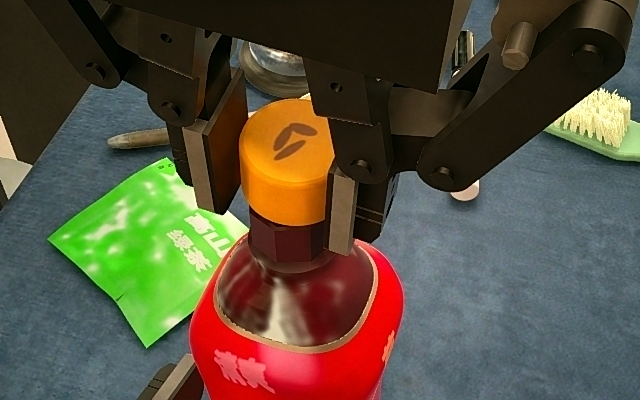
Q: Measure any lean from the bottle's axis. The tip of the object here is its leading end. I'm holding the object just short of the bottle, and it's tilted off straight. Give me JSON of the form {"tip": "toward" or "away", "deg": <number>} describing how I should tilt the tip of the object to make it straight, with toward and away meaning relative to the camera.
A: {"tip": "toward", "deg": 6}

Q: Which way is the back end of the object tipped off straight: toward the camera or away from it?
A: The back end is tipped toward the camera.

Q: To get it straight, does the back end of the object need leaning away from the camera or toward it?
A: Away from the camera

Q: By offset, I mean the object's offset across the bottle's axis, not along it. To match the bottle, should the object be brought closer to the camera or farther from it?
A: Closer

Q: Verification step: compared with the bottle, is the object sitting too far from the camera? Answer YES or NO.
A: YES

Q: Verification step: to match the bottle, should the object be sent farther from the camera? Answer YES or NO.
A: NO

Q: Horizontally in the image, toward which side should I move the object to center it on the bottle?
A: The left.

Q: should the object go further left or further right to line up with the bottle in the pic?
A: further left
